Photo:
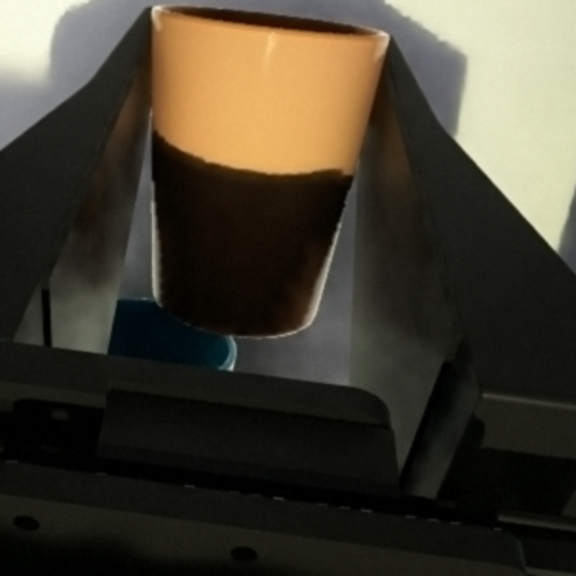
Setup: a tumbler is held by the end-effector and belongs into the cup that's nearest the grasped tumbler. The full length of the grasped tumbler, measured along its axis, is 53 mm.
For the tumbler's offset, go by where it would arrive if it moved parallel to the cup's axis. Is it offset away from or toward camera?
Toward
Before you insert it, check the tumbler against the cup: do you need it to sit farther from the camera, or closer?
Farther
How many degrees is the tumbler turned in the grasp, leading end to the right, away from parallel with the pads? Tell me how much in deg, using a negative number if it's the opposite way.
0
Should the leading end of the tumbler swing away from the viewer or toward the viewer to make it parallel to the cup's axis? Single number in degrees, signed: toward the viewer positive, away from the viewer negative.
-1
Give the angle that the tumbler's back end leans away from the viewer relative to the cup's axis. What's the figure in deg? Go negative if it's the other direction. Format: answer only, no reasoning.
1
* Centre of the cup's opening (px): (144, 337)
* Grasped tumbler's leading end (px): (233, 303)
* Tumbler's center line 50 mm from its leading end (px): (268, 34)
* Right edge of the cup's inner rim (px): (230, 348)
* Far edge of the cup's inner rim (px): (152, 301)
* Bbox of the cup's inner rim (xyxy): [56, 300, 229, 381]
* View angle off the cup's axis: 64 degrees
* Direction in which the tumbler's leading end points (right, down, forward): [-0.11, 0.97, 0.20]
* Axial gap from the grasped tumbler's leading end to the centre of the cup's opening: 21.0 mm
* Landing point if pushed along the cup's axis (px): (219, 405)
